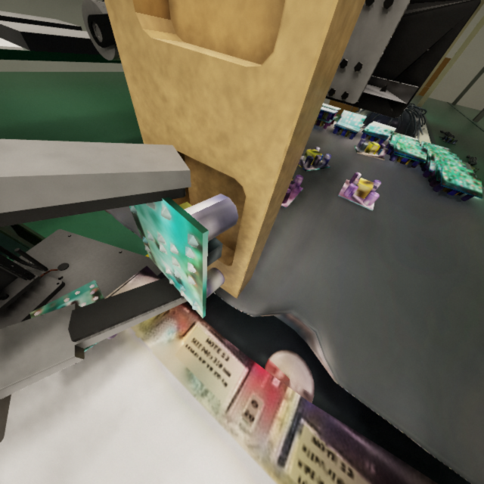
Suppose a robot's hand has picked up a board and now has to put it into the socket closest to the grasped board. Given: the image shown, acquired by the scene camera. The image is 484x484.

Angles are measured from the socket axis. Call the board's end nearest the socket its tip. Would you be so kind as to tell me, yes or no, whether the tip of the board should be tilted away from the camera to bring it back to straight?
Yes
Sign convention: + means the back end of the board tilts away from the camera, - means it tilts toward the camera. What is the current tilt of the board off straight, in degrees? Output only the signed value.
+3
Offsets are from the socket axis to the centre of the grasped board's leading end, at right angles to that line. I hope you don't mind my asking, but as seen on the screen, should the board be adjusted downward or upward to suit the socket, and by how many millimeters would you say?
Upward, 3.8 mm
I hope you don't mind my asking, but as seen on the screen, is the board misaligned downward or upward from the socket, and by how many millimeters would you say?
Downward, 3.8 mm
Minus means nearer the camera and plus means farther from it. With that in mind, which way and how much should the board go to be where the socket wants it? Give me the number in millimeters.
+5.3 mm
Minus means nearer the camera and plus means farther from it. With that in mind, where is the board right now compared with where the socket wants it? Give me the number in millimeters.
-5.3 mm
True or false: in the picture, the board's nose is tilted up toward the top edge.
False
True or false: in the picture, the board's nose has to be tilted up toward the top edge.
True
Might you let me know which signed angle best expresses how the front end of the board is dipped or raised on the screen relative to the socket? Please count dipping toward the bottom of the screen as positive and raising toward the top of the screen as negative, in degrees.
+9°
